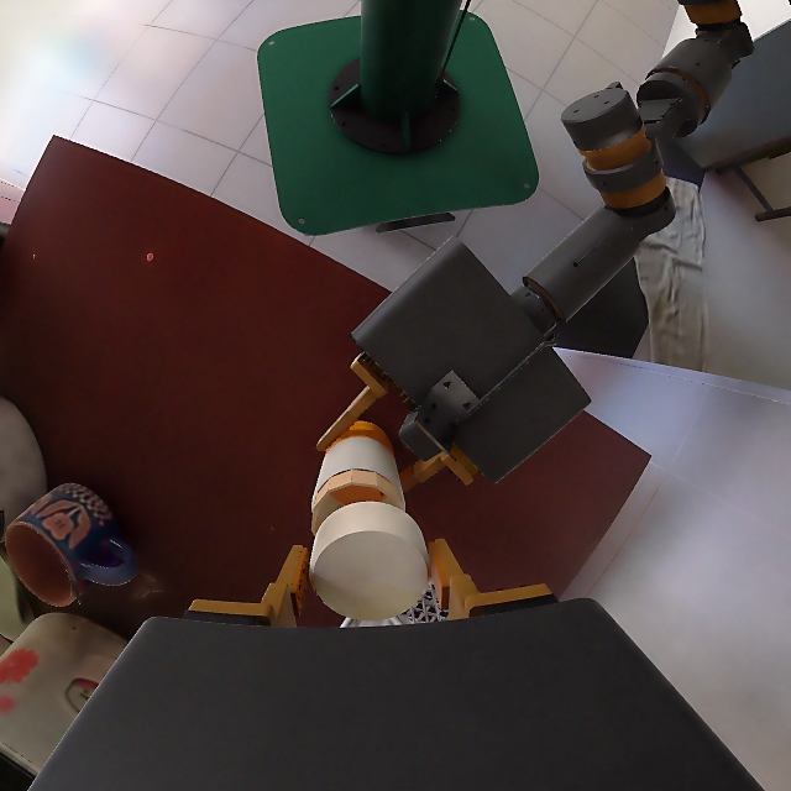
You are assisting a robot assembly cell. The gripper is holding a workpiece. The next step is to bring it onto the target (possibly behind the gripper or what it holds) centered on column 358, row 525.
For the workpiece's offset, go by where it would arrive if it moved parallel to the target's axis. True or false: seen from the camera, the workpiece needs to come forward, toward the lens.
True
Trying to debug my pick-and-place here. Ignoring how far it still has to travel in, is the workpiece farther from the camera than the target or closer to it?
Farther
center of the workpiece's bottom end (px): (369, 550)
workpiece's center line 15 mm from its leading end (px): (370, 568)
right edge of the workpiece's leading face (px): (424, 549)
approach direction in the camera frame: [-0.07, -0.17, 0.98]
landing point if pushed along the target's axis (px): (368, 530)
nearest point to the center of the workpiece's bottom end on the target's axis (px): (357, 544)
